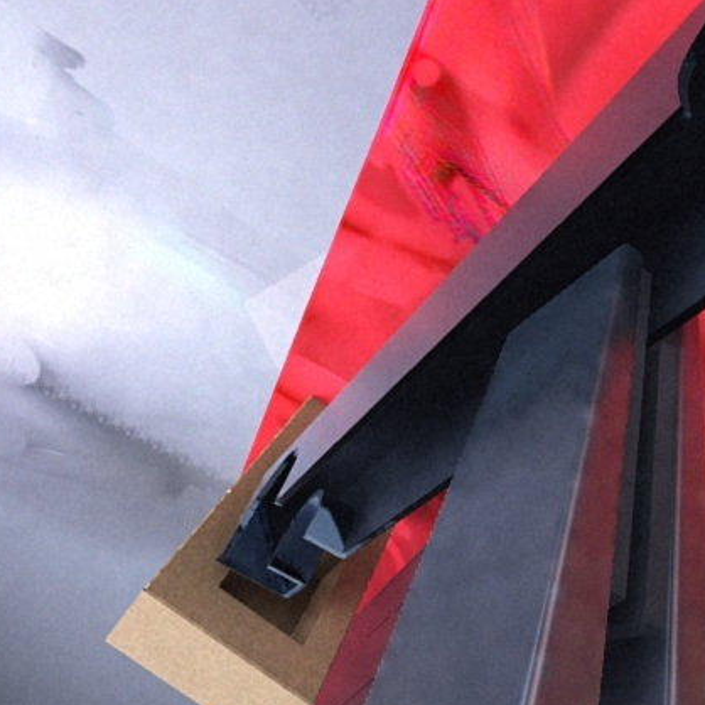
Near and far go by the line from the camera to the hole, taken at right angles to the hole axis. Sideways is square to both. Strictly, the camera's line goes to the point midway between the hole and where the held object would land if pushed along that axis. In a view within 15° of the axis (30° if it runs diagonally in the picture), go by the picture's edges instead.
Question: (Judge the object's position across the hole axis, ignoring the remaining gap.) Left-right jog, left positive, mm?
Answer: -10.1 mm
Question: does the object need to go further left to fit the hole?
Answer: no
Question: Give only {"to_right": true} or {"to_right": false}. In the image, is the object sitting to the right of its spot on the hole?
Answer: {"to_right": false}
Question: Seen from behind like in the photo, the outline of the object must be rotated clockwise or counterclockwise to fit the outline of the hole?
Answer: clockwise
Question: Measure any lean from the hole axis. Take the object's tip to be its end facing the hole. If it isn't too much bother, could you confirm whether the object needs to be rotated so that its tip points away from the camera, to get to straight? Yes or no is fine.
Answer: No
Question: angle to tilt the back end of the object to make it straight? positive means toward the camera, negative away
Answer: -9°
